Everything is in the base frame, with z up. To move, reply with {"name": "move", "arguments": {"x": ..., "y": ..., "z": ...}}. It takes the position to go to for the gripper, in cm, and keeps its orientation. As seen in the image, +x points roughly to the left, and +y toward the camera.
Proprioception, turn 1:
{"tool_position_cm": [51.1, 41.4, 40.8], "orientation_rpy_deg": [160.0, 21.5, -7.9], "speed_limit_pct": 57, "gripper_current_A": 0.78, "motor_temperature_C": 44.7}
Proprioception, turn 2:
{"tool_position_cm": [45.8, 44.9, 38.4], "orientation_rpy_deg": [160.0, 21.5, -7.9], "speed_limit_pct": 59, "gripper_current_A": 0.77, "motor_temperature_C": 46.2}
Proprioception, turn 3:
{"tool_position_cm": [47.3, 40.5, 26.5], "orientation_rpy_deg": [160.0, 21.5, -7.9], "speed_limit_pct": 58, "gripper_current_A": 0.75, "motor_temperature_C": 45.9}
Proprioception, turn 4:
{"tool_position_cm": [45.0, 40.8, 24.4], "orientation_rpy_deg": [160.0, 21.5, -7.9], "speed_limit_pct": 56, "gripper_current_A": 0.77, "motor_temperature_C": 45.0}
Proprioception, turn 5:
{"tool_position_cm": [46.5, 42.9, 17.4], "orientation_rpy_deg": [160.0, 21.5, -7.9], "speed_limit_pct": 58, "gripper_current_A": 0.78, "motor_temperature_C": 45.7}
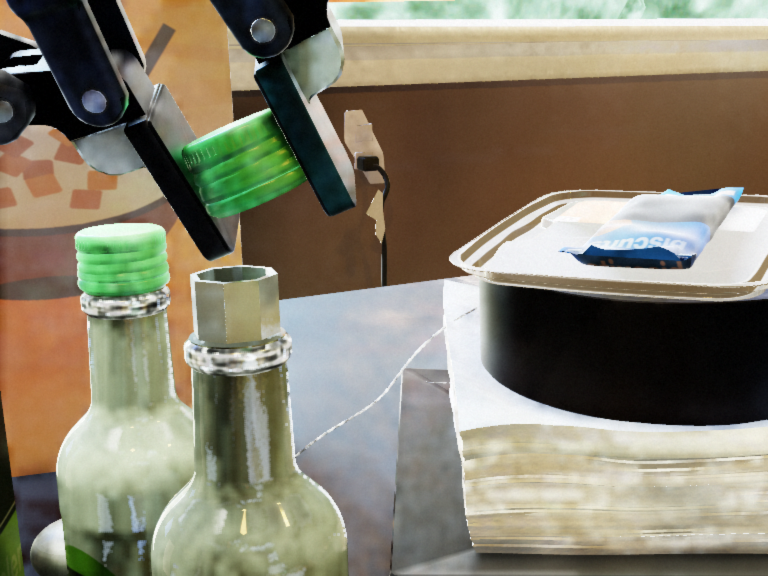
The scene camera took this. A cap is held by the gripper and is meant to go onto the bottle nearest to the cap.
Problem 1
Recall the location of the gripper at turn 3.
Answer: [47.3, 40.5, 26.5]
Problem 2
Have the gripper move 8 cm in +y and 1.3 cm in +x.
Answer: {"name": "move", "arguments": {"x": 47.8, "y": 50.9, "z": 17.4}}
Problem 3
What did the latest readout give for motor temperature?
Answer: 45.7 C
